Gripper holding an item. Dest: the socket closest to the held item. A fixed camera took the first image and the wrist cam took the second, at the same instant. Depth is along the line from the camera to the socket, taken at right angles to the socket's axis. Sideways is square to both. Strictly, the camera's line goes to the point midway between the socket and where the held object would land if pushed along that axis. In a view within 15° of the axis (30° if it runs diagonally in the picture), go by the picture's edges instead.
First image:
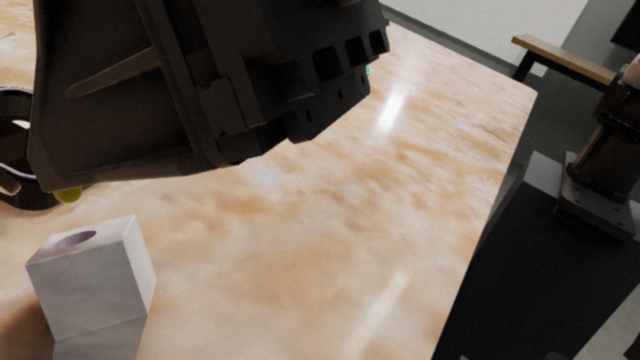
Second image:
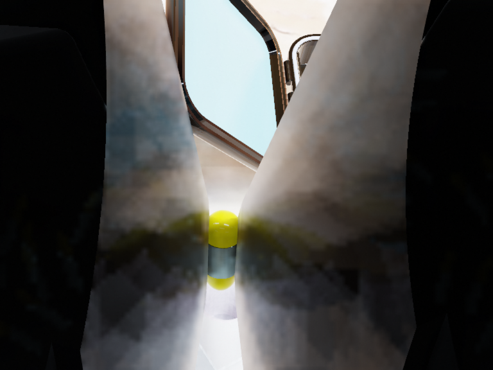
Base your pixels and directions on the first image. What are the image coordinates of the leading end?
[72, 202]
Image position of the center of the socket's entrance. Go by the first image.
[75, 239]
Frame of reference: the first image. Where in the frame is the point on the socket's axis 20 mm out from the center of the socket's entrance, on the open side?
[53, 181]
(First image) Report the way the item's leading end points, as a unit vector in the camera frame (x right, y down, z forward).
[0.21, 0.93, 0.29]
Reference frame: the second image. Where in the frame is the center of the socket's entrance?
[225, 300]
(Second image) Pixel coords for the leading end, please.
[220, 285]
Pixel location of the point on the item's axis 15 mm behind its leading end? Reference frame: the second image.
[222, 237]
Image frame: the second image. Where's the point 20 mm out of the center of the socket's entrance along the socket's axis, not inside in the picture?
[230, 245]
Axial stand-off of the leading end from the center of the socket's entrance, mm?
13.2 mm
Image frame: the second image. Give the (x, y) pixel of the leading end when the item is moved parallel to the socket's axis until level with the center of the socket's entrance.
[217, 321]
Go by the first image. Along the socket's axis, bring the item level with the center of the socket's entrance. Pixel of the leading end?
[86, 241]
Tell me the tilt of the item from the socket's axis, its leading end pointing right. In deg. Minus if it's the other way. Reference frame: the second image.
1.3
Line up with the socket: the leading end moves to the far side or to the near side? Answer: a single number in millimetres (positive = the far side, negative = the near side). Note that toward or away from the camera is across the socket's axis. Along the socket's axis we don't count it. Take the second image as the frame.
7.4
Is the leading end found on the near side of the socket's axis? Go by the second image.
Yes
